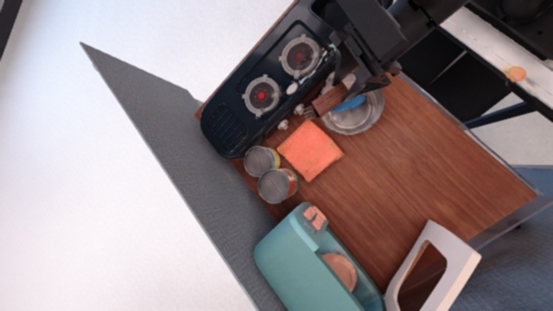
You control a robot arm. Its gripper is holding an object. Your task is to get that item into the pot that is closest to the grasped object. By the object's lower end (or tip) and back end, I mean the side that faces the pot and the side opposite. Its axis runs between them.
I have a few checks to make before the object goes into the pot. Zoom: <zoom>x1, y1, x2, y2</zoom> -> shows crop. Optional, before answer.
<zoom>240, 0, 400, 160</zoom>
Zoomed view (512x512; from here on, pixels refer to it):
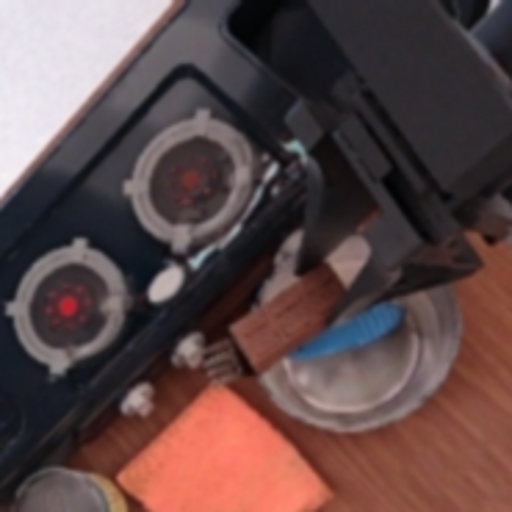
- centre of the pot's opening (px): (349, 330)
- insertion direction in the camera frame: [0.32, 0.03, 0.95]
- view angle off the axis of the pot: 15 deg
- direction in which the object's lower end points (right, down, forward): [0.32, 0.06, 0.94]
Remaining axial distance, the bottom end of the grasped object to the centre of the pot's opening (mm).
Can't tell exactly when looking along the axis: roughly 0 to 32 mm. A side view would help.
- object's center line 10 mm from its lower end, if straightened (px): (290, 313)
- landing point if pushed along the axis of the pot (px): (293, 324)
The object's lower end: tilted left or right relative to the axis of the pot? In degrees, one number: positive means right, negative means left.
0
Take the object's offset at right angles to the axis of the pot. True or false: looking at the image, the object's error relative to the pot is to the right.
False
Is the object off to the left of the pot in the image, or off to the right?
It's off to the left.
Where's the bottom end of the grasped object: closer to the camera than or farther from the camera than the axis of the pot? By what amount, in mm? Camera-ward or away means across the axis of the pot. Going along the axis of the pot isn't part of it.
10 mm farther
